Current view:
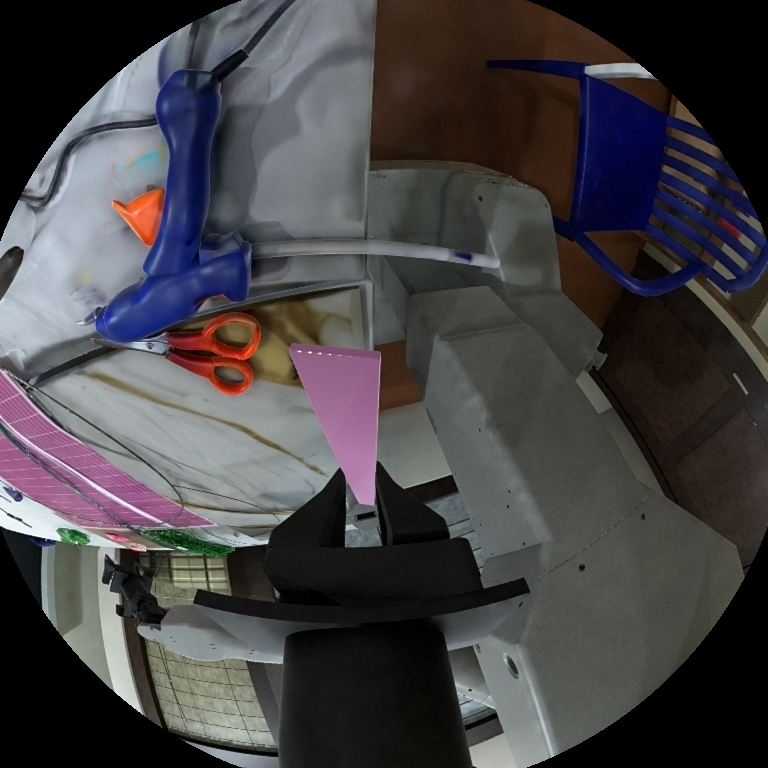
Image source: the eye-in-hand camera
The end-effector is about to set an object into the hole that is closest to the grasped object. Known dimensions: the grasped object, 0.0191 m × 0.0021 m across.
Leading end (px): [366, 503]
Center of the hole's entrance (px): [365, 516]
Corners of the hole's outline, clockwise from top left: [355, 515], [374, 511], [375, 517], [356, 521]
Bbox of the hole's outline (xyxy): [355, 511, 375, 521]
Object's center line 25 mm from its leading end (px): [366, 501]
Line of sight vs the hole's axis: 2 degrees
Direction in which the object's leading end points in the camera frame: [-0.04, 0.49, 0.87]
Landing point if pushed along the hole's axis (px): [366, 503]
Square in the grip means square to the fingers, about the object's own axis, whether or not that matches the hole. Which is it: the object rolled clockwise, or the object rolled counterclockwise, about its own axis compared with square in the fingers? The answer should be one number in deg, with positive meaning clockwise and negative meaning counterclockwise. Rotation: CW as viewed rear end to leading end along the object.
12
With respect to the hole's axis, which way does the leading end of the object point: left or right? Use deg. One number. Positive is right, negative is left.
2
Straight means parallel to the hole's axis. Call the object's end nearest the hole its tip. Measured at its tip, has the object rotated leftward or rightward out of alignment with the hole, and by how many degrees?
Rightward, 2°
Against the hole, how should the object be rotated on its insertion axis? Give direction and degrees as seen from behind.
Anticlockwise 21°
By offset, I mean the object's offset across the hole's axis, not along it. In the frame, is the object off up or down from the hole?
up
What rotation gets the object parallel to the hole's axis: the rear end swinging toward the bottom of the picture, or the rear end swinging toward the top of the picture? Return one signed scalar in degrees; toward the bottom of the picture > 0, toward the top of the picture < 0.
5
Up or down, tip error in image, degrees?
Down 5°
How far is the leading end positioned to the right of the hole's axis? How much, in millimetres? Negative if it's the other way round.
1
